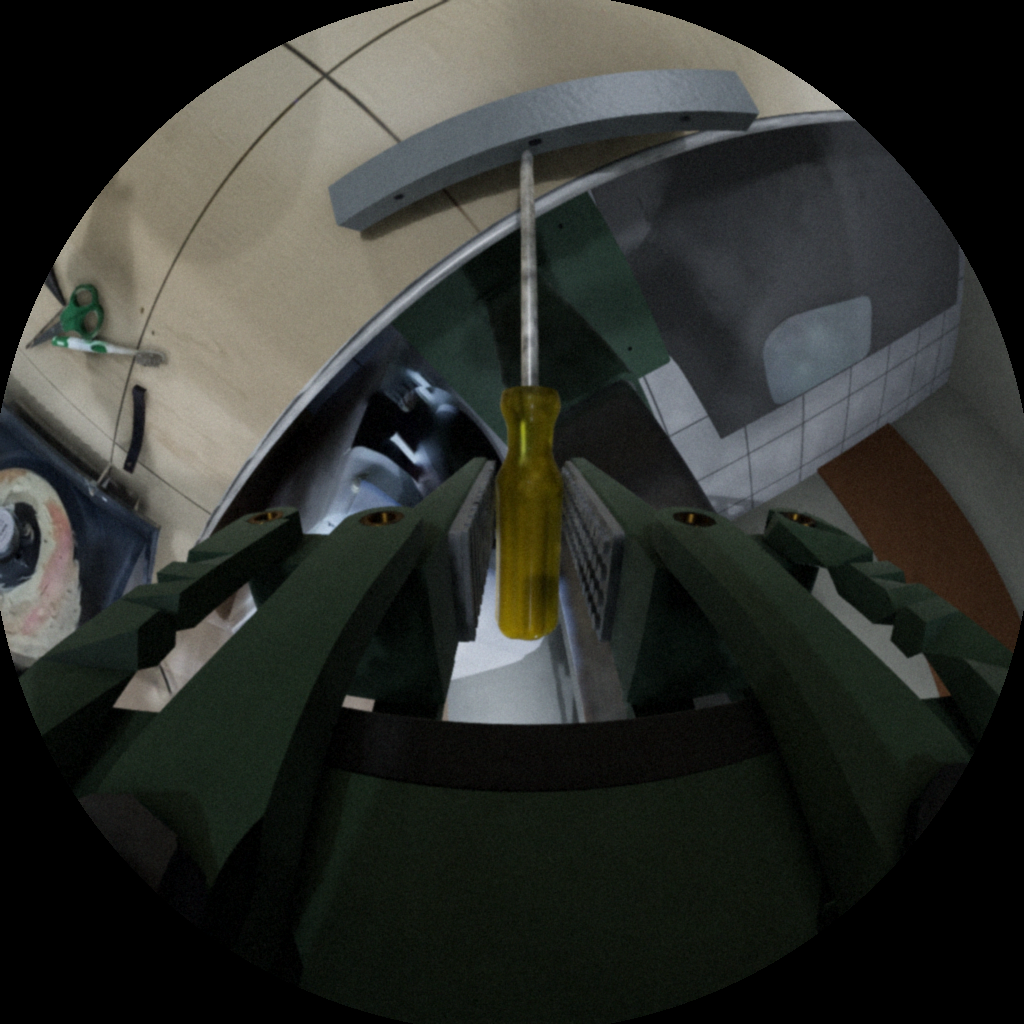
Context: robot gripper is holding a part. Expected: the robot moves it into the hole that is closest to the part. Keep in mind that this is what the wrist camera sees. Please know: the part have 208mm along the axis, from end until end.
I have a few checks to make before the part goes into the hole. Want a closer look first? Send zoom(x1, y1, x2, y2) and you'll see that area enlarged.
zoom(480, 90, 580, 190)
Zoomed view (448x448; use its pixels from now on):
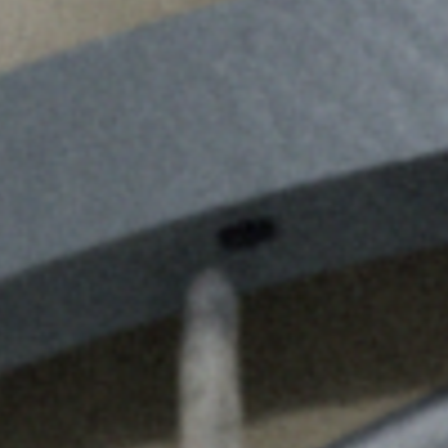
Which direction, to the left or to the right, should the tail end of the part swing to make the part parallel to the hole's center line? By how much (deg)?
10° right
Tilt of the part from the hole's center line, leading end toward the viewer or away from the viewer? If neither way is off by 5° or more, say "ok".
away
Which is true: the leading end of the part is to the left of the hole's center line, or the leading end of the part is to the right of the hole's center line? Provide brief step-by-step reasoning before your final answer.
Leading end at [212, 270], hole at [248, 234]
Gap along the axis ≈ 2.7 mm
Pushed straight in, it lands at [205, 252]
Its miss has a component of 47.2 px to the left
Scale that way ≈ 9.68 px/mm
Offset = 47.2 / 9.68 = 4.9 mm
So: left
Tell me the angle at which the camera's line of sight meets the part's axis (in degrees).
37
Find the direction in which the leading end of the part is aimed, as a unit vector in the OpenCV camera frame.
[0.01, -1.00, -0.09]
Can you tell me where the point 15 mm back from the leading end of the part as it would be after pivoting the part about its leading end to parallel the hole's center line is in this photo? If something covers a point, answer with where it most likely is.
[253, 375]
